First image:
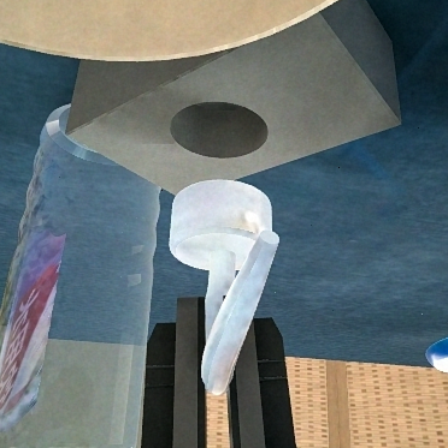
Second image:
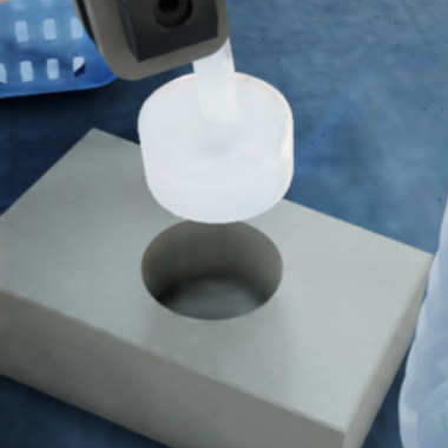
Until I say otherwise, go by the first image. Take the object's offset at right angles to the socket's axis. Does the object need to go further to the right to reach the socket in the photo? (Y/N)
N
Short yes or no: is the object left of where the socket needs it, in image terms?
No
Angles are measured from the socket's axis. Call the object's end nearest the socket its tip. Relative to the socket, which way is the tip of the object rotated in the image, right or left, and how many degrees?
Left, 2 degrees
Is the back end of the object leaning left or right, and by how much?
Right, 2°
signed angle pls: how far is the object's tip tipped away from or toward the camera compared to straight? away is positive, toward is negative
+4°
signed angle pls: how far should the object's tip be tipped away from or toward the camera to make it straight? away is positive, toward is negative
-4°
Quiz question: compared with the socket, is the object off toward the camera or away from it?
Away from it
